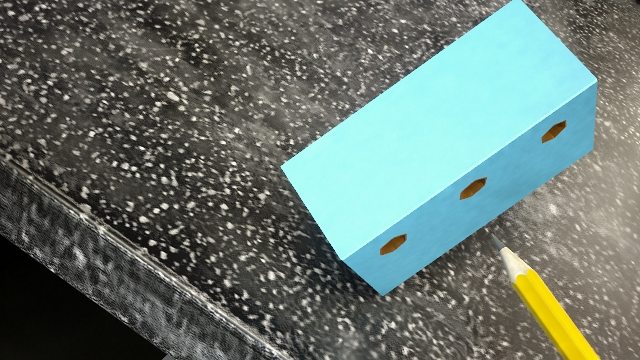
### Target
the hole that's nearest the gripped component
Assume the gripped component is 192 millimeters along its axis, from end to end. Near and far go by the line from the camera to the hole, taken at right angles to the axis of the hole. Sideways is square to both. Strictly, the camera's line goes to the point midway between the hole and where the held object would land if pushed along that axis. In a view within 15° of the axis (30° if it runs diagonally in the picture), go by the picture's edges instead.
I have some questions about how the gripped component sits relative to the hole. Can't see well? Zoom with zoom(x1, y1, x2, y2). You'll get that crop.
zoom(400, 120, 610, 330)
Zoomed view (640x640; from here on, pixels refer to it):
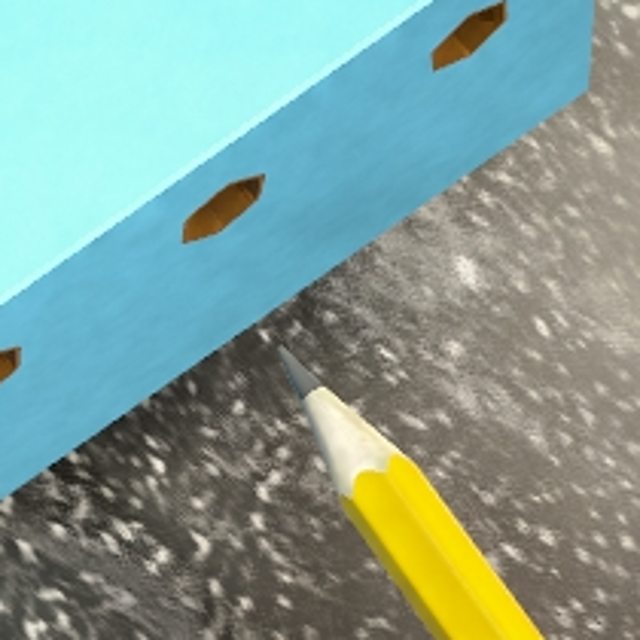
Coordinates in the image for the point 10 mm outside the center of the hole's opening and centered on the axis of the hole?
(289, 292)
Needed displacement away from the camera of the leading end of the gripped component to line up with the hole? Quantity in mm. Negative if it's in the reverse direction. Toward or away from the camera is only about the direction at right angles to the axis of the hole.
-0.6
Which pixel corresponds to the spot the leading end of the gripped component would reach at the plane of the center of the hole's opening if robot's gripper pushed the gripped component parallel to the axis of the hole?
(192, 235)
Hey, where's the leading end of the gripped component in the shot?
(278, 347)
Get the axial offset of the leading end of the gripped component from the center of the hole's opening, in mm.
13.3 mm
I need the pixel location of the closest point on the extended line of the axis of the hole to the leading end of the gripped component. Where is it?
(311, 321)
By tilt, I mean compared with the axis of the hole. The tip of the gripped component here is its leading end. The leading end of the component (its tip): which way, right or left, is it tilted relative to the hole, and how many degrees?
Right, 2°
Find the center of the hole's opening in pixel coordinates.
(223, 209)
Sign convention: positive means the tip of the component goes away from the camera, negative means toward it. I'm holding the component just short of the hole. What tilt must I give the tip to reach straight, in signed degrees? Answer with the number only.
-6
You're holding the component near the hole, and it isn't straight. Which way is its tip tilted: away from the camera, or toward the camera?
away
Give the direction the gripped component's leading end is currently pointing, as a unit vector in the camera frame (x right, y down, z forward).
[-0.43, -0.73, 0.53]
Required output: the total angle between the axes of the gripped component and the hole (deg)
6°
